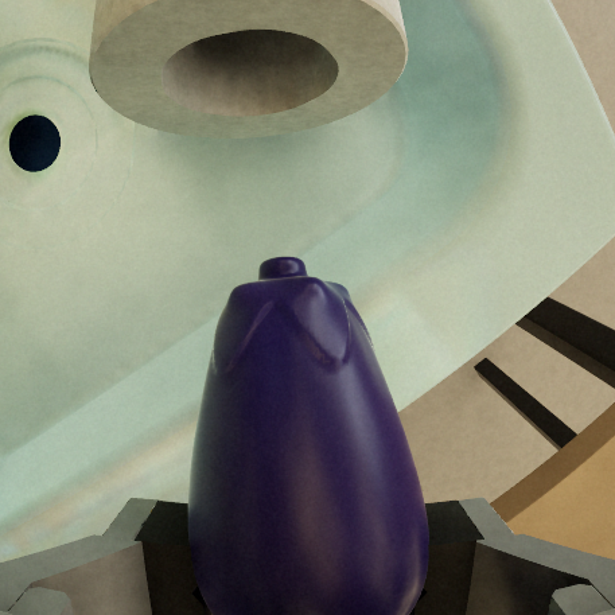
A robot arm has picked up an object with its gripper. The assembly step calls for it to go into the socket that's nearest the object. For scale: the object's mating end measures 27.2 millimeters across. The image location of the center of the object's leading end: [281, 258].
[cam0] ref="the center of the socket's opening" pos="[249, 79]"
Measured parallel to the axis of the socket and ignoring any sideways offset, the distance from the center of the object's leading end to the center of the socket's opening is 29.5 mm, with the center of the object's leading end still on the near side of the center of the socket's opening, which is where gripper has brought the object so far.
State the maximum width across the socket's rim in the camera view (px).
177
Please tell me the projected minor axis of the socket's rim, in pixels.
86
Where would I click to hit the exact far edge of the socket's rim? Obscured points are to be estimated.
[253, 115]
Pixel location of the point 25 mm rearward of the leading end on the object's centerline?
[296, 421]
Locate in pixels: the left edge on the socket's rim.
[161, 87]
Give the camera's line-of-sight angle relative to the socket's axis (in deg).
61
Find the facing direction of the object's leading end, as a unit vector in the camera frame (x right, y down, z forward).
[-0.10, -0.96, 0.26]
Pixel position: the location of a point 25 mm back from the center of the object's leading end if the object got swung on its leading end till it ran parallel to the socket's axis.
[297, 420]
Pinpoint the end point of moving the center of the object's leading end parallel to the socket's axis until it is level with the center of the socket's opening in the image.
[267, 86]
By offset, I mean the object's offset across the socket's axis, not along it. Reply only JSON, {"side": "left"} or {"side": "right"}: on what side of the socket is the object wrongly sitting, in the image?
{"side": "right"}
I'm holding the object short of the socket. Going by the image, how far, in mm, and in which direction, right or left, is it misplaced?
3 mm, right
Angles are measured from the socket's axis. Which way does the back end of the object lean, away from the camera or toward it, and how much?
Toward the camera, 3 degrees.
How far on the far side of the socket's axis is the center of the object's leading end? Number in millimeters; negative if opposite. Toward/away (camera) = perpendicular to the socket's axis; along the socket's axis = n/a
3
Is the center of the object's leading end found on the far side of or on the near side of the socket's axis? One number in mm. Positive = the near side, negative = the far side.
-3
